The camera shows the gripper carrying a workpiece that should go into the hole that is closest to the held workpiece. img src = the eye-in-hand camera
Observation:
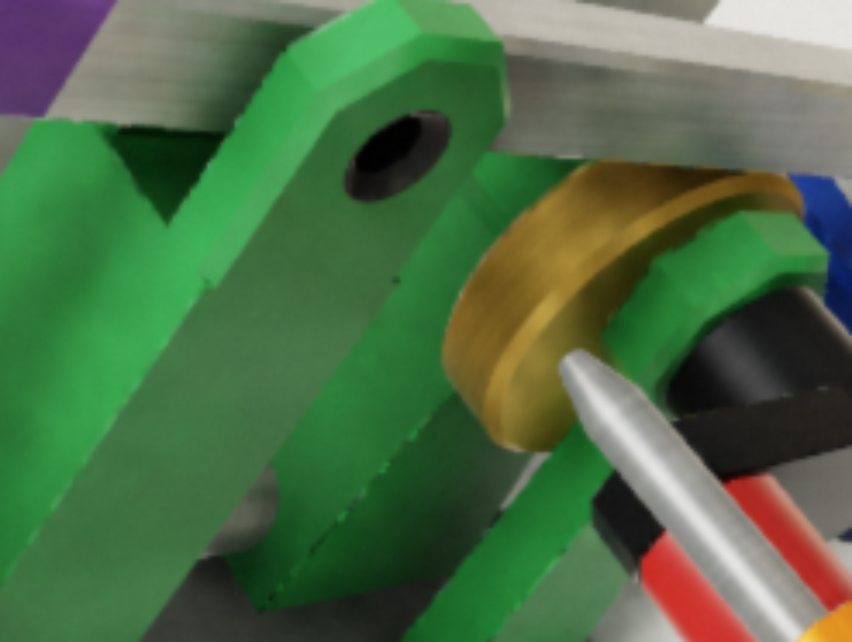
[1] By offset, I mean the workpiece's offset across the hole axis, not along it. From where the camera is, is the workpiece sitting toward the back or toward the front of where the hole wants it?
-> back
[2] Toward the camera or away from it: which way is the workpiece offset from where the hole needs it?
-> Away
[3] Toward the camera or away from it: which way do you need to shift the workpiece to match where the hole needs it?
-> Toward
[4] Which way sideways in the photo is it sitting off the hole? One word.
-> right
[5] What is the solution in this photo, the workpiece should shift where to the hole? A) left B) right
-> A
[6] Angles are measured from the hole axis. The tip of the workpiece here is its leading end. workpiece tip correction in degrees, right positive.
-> 2
